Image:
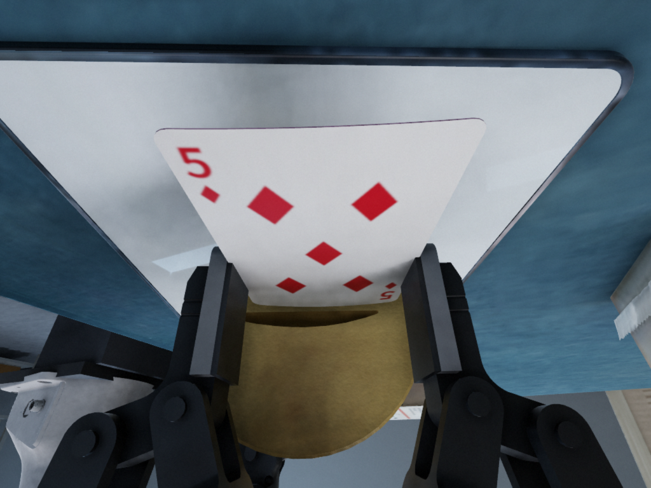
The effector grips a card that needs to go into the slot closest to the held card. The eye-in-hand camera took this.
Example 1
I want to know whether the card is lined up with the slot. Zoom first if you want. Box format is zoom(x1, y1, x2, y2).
zoom(100, 30, 500, 430)
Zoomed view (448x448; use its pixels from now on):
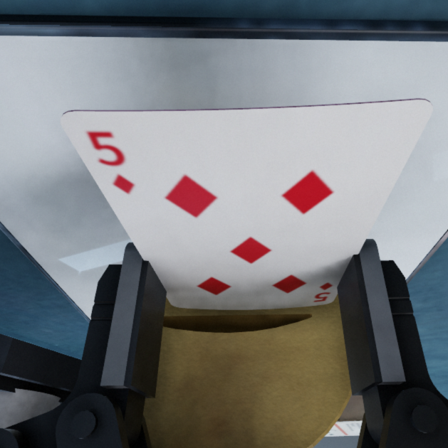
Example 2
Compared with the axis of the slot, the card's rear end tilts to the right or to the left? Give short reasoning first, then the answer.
Leading end at (252, 307)
50 mm back along its center line: (250, 233)
If it were straight, that would be at (257, 222)
The difference has a component of 7.0 px to the left
At about 4.41 px/mm, that's 7.0 / 4.41 = 1.6 mm
Its rear end leans asin(1.6 / 50) = 2° that way, so its leading end points to the right
Answer: left
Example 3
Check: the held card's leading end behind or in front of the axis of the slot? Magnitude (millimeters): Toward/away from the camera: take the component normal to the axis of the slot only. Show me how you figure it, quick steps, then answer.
Leading end at (252, 307), slot at (229, 323)
Gap along the axis ≈ 7.8 mm
Pushed straight in, it lands at (252, 315)
Its miss has a component of 7.7 px away from the viewer
Scale that way ≈ 2.68 px/mm
Offset = 7.7 / 2.68 = 2.9 mm
Answer: behind, 2.9 mm
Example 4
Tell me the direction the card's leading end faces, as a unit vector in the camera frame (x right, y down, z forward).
[0.01, 0.49, 0.87]
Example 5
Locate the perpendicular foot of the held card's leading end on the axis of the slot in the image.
(228, 315)
